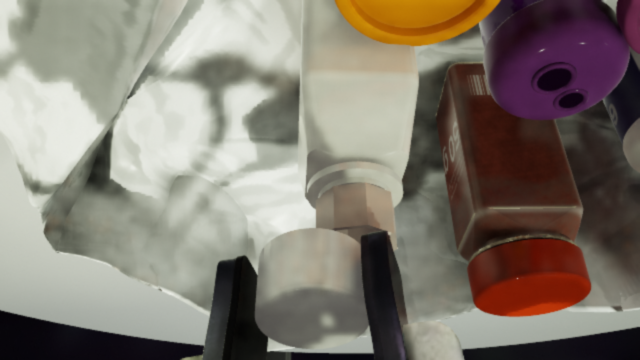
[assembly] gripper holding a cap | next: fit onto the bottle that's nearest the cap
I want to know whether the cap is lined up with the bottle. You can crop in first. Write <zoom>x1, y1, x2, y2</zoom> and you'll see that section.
<zoom>150, 80, 430, 360</zoom>
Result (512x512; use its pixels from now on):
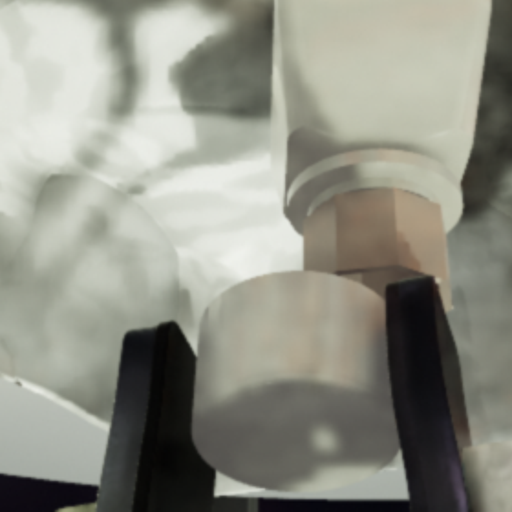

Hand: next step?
Tilt the cap's rear end 12° away from the camera, pivoting on its leading end. Move the cap 13 mm right and 8 mm away from the camera. Then slide it straight on.

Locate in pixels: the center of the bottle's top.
(378,303)

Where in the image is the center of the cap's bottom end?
(299,336)

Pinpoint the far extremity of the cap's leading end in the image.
(303,393)

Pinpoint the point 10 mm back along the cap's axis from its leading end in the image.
(298,392)

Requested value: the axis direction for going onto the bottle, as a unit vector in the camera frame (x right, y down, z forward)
[0.00, -0.83, 0.55]

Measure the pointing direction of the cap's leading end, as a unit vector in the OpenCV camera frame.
[0.00, -0.69, 0.72]

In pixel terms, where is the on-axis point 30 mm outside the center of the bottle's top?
(387,488)

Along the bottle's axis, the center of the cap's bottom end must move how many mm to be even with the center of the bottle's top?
9 mm

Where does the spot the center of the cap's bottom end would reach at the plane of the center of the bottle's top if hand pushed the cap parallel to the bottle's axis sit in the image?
(299,281)
